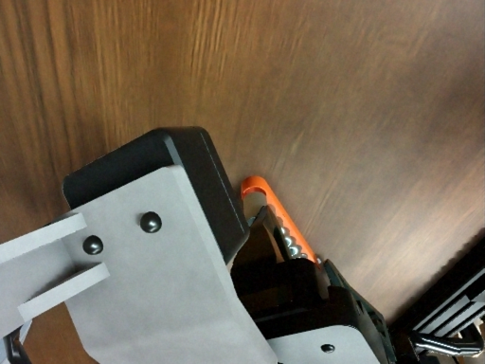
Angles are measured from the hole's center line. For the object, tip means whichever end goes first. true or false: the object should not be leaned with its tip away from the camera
false
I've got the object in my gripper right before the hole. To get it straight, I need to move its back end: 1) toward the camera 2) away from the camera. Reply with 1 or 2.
1
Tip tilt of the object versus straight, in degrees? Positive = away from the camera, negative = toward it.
-6°
